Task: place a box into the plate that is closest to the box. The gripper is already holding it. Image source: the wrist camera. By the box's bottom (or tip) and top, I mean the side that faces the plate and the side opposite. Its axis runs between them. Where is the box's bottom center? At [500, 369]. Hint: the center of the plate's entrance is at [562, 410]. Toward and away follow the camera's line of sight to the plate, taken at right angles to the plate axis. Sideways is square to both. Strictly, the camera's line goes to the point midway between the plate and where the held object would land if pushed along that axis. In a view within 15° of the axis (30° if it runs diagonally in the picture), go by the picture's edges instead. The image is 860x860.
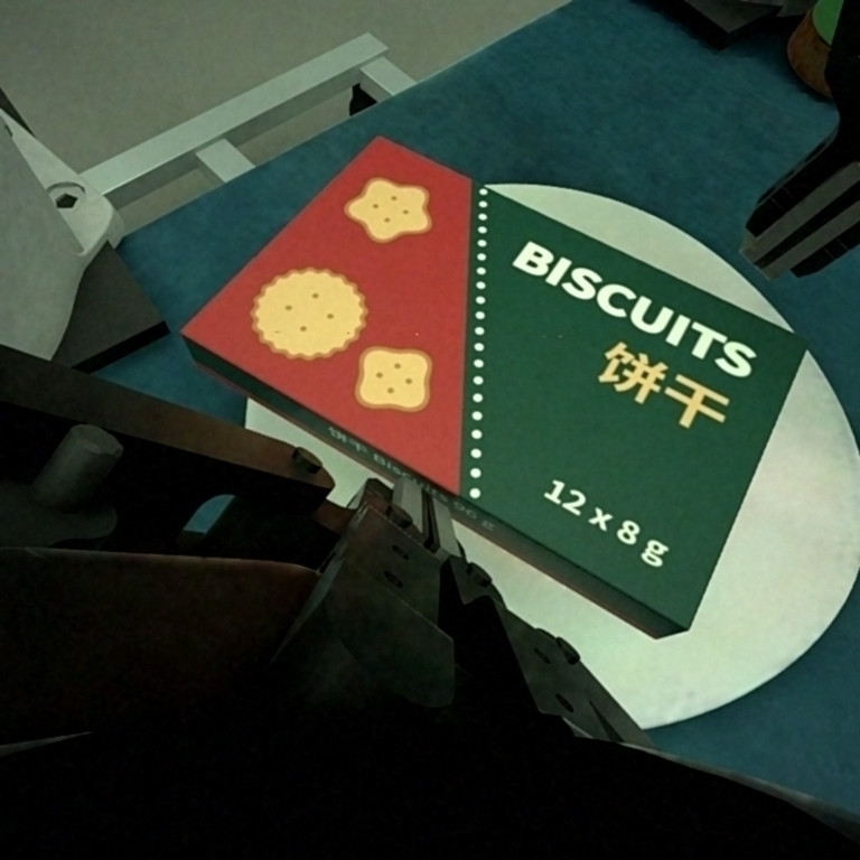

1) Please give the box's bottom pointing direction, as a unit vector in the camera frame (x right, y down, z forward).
[-0.09, 0.43, 0.90]

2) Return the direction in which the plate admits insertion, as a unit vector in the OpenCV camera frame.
[-0.09, 0.42, 0.90]

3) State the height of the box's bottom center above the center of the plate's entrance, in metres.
0.035 m

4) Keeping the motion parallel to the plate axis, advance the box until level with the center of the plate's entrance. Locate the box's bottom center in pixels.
[479, 422]

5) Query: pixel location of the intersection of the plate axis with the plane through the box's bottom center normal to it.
[596, 357]

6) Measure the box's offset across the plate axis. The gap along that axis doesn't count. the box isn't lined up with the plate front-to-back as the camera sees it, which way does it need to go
back, away from the camera

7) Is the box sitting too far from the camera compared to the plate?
No

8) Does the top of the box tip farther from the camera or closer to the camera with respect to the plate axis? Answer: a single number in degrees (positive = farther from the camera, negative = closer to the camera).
1

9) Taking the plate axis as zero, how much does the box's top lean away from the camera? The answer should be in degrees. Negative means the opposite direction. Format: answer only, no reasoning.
1

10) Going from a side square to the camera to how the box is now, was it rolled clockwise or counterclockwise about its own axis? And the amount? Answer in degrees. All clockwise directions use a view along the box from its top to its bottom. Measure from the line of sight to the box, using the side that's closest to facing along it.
clockwise, 10 degrees
